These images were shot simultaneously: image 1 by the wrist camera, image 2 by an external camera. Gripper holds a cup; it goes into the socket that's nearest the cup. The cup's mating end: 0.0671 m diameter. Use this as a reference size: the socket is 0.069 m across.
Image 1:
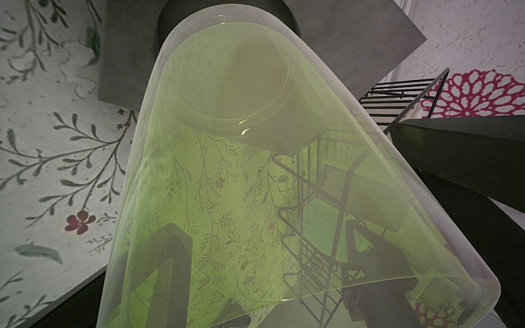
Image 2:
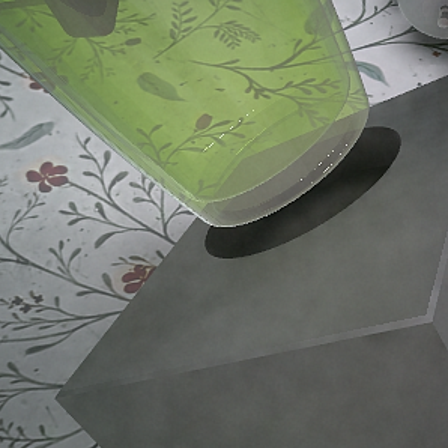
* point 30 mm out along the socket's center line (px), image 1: [236, 108]
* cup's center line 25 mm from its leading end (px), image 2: [234, 91]
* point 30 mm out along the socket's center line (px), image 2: [249, 103]
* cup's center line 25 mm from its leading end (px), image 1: [243, 120]
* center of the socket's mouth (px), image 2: [299, 188]

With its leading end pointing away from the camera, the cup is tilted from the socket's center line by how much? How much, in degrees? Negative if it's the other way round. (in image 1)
-5

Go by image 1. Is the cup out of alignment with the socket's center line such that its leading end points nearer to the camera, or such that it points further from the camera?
nearer
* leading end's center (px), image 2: [283, 158]
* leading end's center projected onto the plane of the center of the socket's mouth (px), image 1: [231, 65]

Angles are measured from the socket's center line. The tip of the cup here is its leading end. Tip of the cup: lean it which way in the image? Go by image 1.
Right

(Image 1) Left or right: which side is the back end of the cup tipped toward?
Right
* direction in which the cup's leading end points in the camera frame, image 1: [-0.23, -0.85, 0.46]
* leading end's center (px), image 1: [232, 78]
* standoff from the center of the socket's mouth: 10.7 mm
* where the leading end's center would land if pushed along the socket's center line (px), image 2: [300, 187]
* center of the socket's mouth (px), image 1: [232, 66]

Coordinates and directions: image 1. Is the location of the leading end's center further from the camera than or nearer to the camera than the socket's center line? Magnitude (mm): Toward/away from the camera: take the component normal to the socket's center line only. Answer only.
0.6 mm nearer
